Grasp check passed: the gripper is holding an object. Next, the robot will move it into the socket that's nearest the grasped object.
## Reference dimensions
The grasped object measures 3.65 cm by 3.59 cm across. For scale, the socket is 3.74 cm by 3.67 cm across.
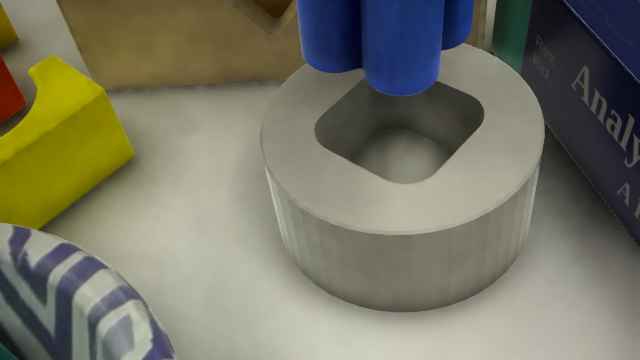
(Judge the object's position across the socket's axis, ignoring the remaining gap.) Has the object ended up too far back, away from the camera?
Yes

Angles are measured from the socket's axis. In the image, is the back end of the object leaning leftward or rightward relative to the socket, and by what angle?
Rightward, 2°

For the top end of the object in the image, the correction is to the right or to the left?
left

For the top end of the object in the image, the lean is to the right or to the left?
right

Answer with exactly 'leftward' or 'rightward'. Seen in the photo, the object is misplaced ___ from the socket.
leftward

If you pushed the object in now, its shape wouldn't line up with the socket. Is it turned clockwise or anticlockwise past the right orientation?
It's turned anticlockwise past it.
